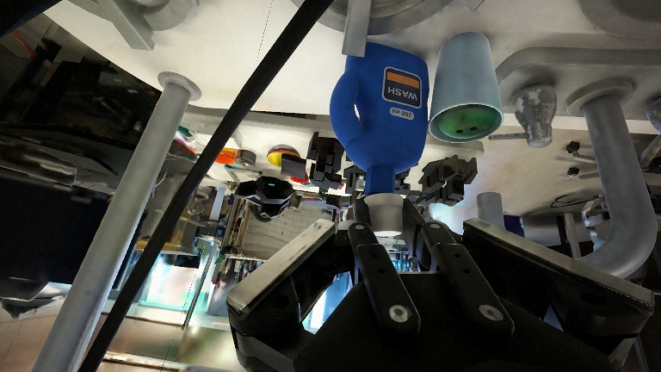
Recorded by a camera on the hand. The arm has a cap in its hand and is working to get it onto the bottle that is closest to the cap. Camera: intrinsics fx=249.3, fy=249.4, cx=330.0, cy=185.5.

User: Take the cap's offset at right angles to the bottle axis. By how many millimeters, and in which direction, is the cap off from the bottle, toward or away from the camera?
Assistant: 4 mm toward the camera
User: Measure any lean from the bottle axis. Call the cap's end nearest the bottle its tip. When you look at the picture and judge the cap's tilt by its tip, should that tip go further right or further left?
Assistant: The tip should go further right.
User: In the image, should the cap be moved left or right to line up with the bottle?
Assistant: Left
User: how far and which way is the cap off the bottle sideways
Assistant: 2 mm right
